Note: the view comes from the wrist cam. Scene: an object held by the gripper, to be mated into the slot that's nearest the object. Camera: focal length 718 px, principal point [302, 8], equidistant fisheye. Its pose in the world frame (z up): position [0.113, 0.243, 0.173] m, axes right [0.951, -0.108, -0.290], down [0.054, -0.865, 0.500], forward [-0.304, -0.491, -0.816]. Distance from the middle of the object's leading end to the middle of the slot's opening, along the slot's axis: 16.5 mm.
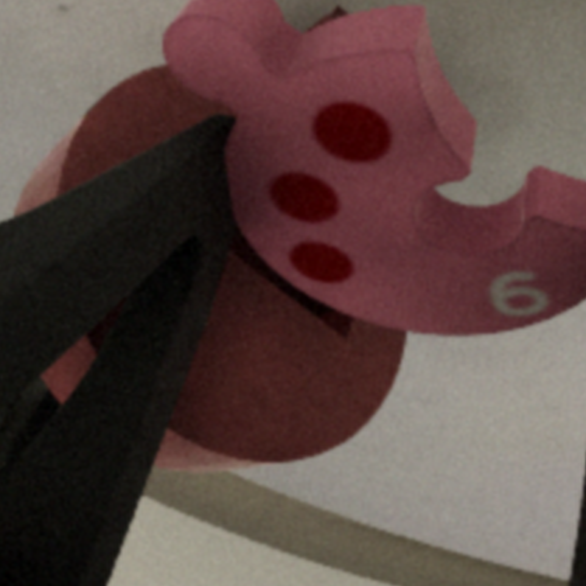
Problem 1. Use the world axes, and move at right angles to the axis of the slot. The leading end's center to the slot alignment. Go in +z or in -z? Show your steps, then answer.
Move down in the image ≈ -4.7 mm, along [0.58, -0.64, 0.51]
Move away from the camera ≈ 9.9 mm, along [0.34, -0.38, -0.86]
z: -4.7 × 0.51 + 9.9 × -0.86 = -10.9 mm
Final answer: -z

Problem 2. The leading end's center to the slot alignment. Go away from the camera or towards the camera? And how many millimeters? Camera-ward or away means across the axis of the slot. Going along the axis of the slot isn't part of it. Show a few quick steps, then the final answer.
Leading end at [298, 261], slot at [260, 247]
Gap along the axis ≈ 16.5 mm
Pushed straight in, it lands at [232, 293]
Its miss has a component of 46.2 px towards the camera
Scale that way ≈ 4.66 px/mm
Offset = 46.2 / 4.66 = 9.9 mm
Final answer: away, 9.9 mm

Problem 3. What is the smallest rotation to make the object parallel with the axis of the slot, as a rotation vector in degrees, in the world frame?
[0, 0, 0]

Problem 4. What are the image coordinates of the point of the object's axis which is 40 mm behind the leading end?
[532, 140]

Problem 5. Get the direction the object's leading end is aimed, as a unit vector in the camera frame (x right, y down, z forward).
[-0.63, 0.53, 0.56]

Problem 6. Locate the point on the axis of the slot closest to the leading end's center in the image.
[325, 212]
